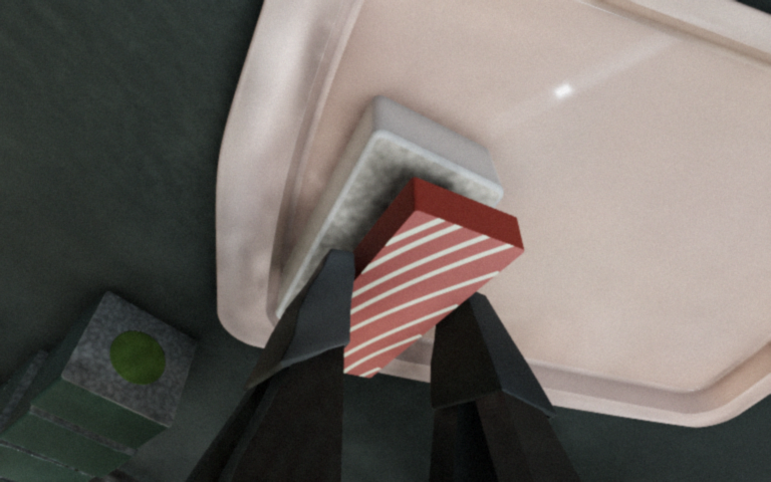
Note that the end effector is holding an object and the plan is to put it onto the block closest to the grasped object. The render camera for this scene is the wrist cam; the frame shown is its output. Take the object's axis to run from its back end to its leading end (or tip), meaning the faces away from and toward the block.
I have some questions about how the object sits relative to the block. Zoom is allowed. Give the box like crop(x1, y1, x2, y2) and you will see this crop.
crop(130, 22, 590, 482)
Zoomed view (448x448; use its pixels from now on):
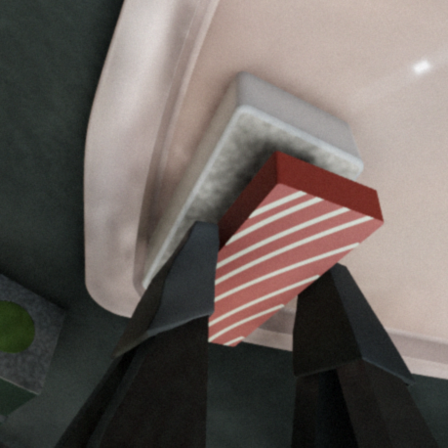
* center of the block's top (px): (242, 233)
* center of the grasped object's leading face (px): (250, 253)
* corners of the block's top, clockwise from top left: (241, 108), (367, 167), (242, 323), (137, 289)
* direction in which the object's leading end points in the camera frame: [-0.02, -0.79, 0.61]
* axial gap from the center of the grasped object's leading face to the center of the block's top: 11.5 mm
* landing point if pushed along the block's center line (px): (249, 225)
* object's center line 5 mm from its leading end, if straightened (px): (251, 267)

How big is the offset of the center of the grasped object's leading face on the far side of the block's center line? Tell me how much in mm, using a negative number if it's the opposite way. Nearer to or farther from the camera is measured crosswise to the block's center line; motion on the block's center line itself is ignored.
-3.0

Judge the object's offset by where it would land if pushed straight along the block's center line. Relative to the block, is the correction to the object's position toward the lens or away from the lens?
Away from the lens

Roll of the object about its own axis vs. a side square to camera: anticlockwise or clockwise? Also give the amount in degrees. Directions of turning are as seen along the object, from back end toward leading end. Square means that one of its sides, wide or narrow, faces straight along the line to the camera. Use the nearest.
29 degrees clockwise

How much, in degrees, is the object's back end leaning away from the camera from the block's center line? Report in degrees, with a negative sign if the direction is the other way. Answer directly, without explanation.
13

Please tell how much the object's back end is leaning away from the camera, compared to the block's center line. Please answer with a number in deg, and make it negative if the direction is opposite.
13
